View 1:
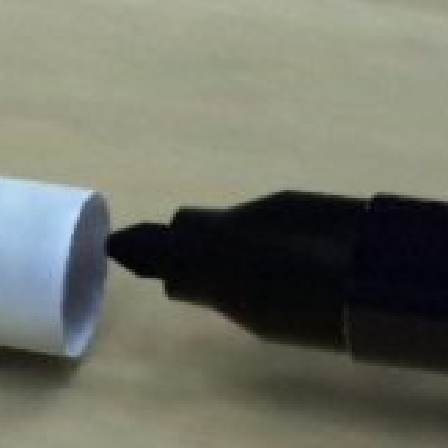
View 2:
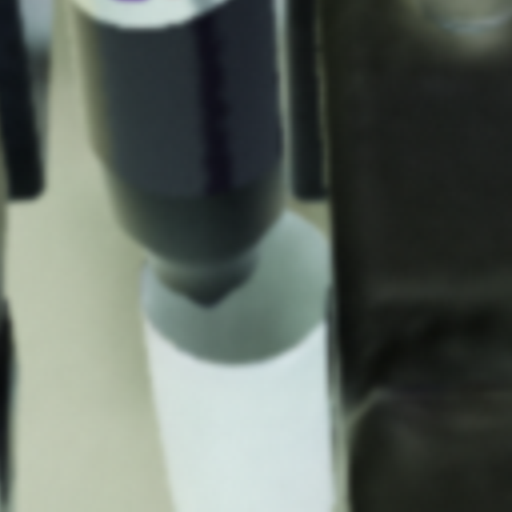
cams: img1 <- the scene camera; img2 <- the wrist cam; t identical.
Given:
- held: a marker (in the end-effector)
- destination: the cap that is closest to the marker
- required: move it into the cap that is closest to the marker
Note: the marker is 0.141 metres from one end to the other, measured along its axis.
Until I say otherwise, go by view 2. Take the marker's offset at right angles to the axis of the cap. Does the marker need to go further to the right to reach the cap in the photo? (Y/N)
Y
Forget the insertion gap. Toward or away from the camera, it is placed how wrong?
Too much toward the camera
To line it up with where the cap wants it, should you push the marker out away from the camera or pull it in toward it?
Push out
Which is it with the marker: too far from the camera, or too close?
Too close to the camera, 2.0 mm.
